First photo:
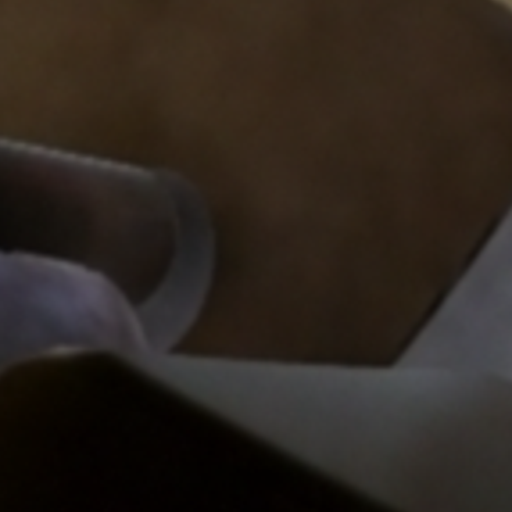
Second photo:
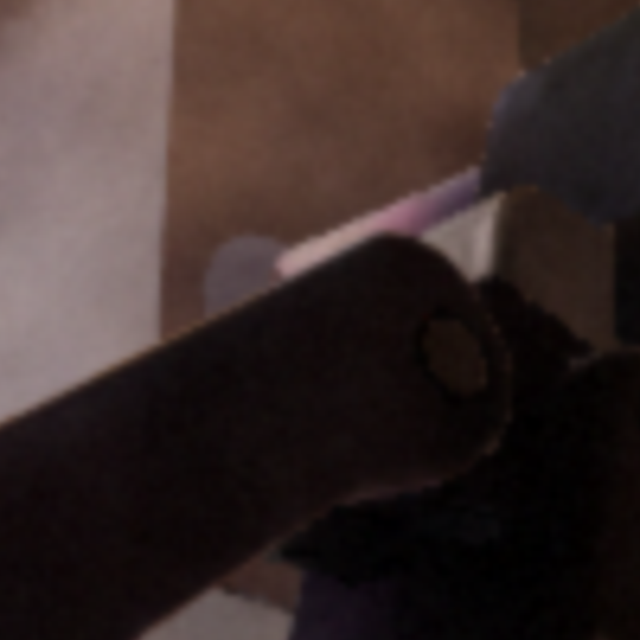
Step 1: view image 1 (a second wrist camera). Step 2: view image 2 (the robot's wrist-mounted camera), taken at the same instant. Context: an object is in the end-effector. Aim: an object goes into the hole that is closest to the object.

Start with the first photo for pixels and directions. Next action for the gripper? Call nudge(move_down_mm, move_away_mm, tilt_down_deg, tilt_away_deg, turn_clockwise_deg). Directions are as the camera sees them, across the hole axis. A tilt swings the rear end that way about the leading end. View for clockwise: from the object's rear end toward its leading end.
nudge(2.4, -0.1, -5, 6, 0)
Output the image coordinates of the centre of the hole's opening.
(135, 268)
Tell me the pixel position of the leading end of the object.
(124, 240)
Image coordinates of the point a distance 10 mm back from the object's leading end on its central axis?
(52, 231)
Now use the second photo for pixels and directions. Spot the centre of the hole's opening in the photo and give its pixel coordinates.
(283, 331)
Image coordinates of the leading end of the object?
(316, 318)
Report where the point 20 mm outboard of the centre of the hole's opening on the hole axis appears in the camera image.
(434, 250)
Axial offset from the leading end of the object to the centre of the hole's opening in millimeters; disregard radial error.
2 mm
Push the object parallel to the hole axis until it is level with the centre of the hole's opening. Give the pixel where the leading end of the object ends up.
(299, 328)
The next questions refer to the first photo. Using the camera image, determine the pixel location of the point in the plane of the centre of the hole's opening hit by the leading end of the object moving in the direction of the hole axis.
(141, 244)
